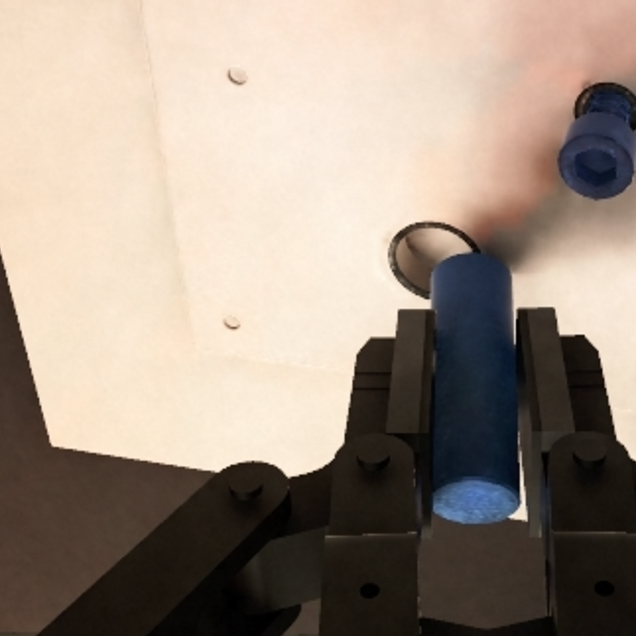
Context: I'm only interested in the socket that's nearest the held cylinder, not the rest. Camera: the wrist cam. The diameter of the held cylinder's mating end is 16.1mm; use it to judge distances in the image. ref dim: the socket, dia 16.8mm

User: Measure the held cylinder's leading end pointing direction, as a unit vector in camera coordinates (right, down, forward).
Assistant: [0.01, -0.74, 0.67]
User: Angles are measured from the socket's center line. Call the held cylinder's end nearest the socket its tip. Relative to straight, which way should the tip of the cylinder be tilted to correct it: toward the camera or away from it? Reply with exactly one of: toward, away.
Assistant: away
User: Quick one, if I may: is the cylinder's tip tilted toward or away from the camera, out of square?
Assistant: Toward
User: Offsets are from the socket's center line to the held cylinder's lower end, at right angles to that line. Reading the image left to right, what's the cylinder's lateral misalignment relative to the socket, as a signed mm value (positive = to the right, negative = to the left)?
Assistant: +7.7 mm
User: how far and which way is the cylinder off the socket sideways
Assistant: 7.7 mm right
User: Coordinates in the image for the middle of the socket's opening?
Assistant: [435, 262]
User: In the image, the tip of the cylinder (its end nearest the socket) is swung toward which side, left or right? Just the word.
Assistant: left
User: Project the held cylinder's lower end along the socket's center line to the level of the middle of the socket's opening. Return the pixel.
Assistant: [476, 260]
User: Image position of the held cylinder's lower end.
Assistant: [471, 277]
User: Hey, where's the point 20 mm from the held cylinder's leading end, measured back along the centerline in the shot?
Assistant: [472, 361]
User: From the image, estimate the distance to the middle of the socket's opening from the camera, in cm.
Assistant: 23.9 cm
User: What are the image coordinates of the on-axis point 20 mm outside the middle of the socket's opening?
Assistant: [413, 323]
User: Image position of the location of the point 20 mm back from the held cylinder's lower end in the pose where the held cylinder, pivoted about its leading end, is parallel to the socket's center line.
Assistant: [451, 342]
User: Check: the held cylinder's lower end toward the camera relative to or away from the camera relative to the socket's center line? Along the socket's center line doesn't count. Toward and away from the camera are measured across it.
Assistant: Toward
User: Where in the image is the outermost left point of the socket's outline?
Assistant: [396, 248]
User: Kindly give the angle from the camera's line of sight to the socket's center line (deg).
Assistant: 37.9°
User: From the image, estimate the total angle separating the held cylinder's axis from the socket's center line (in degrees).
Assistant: 17.1°
